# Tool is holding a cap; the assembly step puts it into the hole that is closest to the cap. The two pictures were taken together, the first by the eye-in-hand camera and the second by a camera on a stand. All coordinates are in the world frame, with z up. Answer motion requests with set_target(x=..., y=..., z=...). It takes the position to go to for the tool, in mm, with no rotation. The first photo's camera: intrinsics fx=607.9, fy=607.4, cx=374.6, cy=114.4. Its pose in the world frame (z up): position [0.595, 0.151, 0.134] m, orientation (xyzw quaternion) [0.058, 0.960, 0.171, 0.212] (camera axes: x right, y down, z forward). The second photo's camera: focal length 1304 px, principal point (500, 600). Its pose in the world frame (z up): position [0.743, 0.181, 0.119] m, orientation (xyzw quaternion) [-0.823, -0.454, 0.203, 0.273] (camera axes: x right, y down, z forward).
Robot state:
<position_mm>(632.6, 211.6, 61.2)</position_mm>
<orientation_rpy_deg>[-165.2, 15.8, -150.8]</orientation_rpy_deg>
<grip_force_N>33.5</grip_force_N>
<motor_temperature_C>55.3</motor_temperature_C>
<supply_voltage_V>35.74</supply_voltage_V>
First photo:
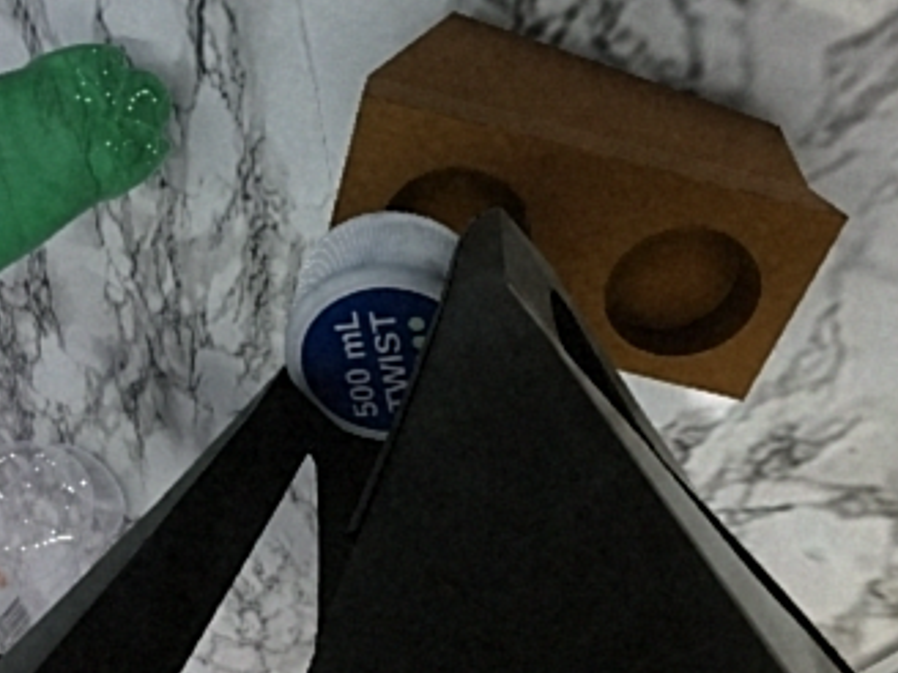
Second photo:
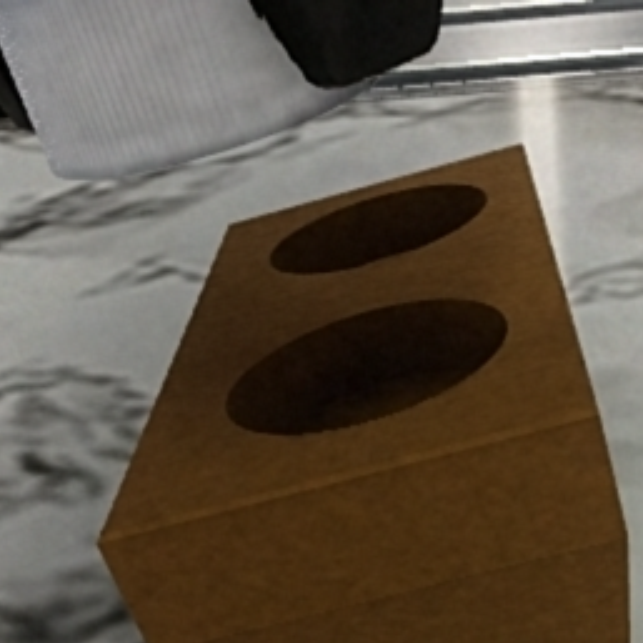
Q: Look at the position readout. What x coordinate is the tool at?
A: 632.6
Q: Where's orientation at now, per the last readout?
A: [-165.2, 15.8, -150.8]
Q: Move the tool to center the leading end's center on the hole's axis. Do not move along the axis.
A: set_target(x=622.6, y=220.2, z=57.7)
